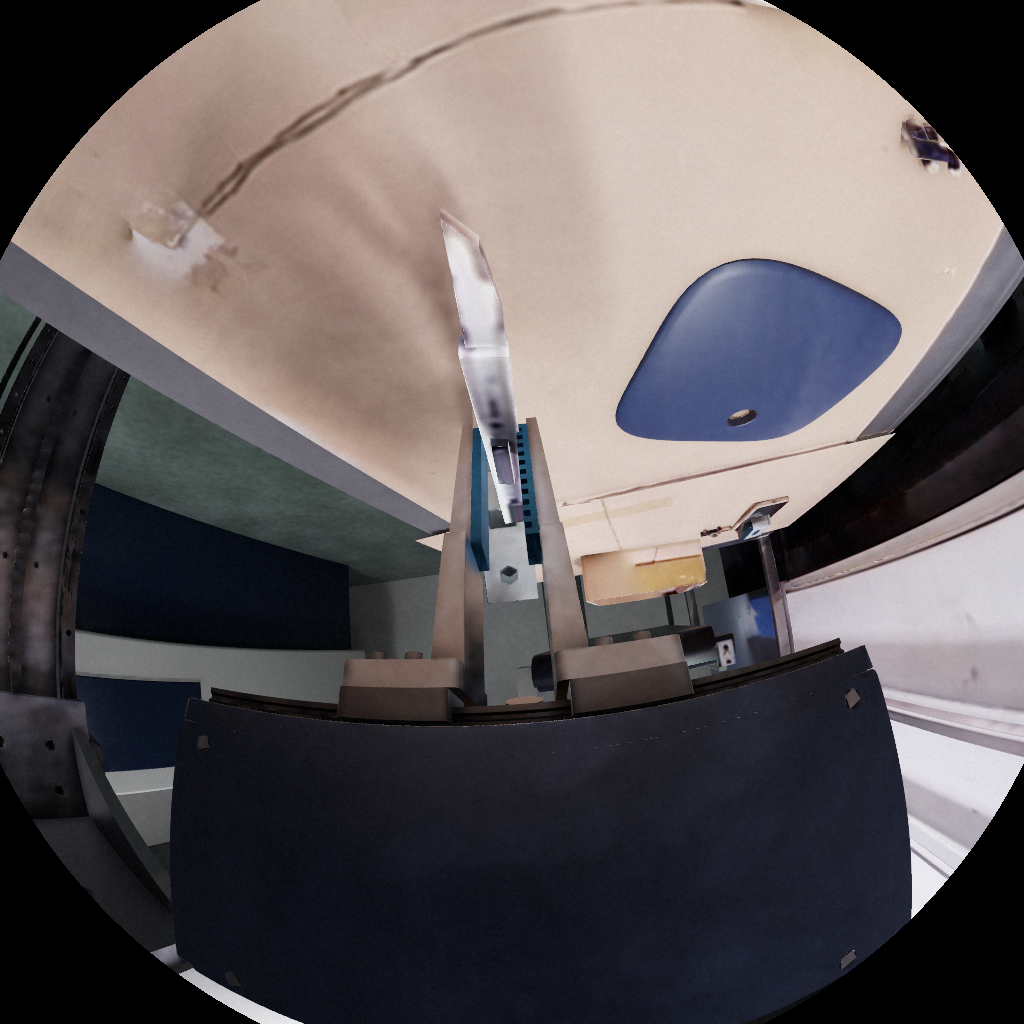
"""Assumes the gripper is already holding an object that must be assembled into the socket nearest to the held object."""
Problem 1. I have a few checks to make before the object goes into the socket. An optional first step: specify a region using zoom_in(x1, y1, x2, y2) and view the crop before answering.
zoom_in(480, 460, 580, 560)
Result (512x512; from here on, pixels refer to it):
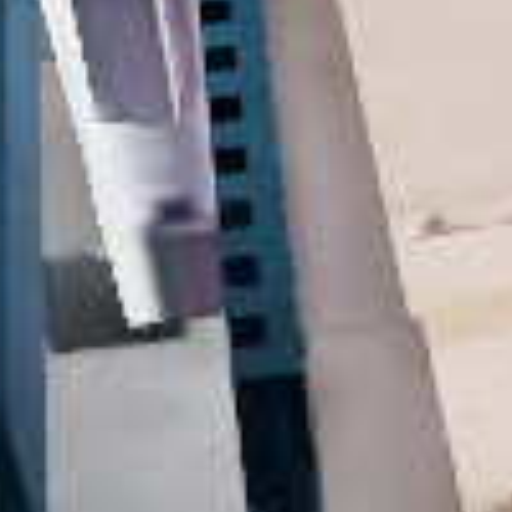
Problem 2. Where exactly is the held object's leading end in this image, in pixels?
(189, 284)
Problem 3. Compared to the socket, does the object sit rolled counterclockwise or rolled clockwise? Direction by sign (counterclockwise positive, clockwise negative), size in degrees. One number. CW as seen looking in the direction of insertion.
-1.2
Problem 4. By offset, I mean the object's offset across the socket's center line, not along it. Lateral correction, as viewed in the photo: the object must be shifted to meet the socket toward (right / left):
Left
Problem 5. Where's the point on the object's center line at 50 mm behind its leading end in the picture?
(150, 63)
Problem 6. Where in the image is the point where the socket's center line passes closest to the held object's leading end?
(114, 296)
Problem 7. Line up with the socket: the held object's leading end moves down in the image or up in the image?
down
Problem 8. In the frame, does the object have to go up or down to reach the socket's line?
It has to go down in the frame.
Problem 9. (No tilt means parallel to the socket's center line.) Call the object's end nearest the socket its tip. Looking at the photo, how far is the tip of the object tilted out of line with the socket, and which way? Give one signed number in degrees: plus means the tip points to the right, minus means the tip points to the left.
4.8°
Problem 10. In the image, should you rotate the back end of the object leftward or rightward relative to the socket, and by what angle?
Rightward, 4.8°
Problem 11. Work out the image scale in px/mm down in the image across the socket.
9.3
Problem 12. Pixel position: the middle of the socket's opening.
(115, 297)
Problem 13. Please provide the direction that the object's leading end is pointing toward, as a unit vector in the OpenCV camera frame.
[0.07, 0.37, 0.93]
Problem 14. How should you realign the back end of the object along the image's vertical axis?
Tilt it down
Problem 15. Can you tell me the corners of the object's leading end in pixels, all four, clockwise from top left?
(122, 252), (248, 239), (256, 316), (128, 330)
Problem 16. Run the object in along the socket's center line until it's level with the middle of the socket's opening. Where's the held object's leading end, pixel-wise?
(187, 285)
